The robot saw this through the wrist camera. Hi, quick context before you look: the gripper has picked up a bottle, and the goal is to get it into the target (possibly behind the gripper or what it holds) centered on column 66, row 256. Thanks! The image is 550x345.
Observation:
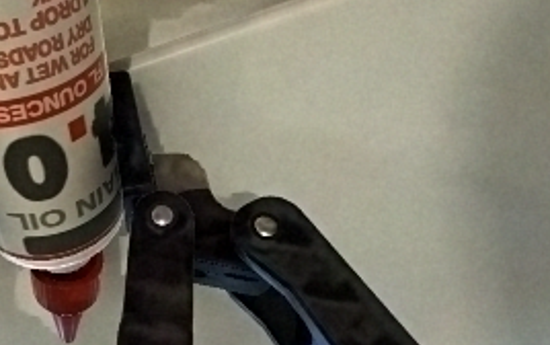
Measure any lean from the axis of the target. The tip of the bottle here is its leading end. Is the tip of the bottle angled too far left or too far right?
Too far right
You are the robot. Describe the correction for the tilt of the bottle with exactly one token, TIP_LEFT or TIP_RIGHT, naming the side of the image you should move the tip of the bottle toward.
TIP_LEFT
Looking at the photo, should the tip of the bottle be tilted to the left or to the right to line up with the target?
To the left.
